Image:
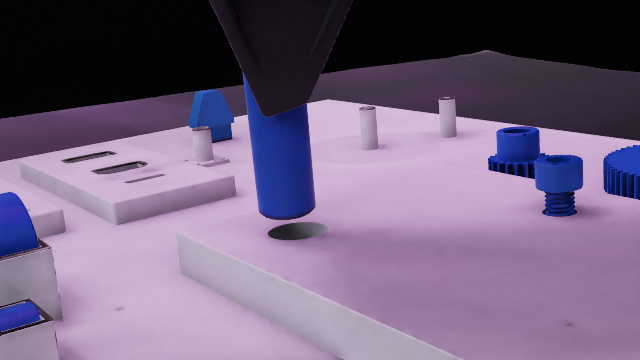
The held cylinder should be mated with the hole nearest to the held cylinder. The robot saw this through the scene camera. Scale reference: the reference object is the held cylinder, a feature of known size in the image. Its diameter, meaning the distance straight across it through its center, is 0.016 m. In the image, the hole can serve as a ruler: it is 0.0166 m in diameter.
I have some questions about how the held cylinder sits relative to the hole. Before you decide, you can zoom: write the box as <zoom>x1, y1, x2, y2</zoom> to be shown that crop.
<zoom>190, 60, 420, 290</zoom>
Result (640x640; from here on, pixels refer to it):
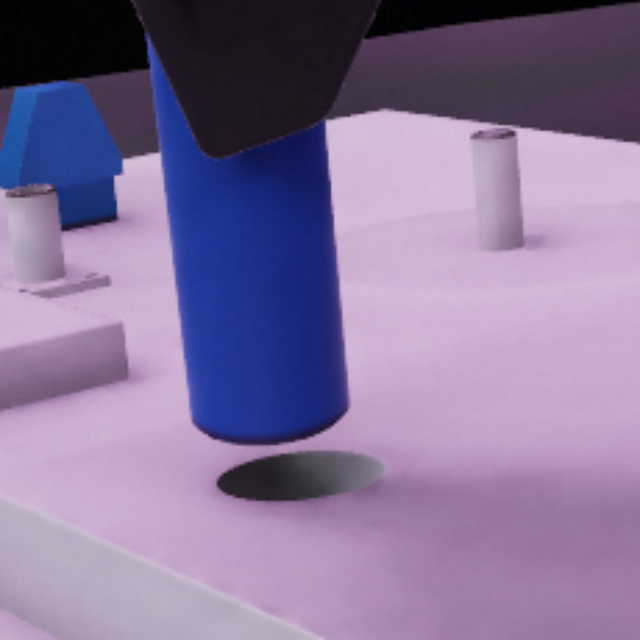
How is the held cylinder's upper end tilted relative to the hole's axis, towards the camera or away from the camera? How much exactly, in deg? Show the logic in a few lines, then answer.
If it were straight, the held cylinder would be seen about 75° from end-on
It's seen about 65° from end-on
Its upper end leans 75 - 65 = 10° towards the camera, so its leading end points away from the camera
So: Towards, 10 degrees
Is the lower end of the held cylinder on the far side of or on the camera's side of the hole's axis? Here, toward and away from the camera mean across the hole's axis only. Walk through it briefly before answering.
Leading end at [270, 412], hole at [301, 473]
Gap along the axis ≈ 7.4 mm
Pushed straight in, it lands at [277, 483]
Its miss has a component of 8.2 px towards the camera
Scale that way ≈ 2.87 px/mm
Offset = 8.2 / 2.87 = 2.9 mm
So: Camera's side
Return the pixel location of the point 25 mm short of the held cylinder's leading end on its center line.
[246, 177]
